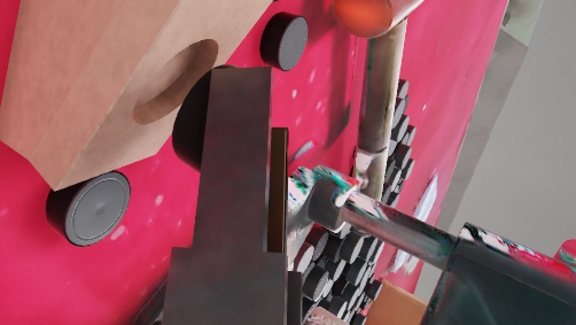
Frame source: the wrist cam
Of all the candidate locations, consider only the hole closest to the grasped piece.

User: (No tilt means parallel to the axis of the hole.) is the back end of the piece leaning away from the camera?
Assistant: no
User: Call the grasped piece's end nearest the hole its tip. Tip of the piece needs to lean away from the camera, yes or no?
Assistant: No
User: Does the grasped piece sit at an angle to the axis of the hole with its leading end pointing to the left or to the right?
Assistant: Left
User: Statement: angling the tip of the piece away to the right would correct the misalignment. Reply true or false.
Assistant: true
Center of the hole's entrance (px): (177, 83)
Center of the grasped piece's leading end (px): (206, 112)
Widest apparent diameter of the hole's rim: 114 px
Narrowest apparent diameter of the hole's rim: 40 px
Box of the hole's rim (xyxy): [132, 38, 218, 124]
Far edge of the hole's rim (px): (189, 96)
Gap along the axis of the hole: 13.8 mm
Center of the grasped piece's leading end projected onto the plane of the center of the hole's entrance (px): (177, 83)
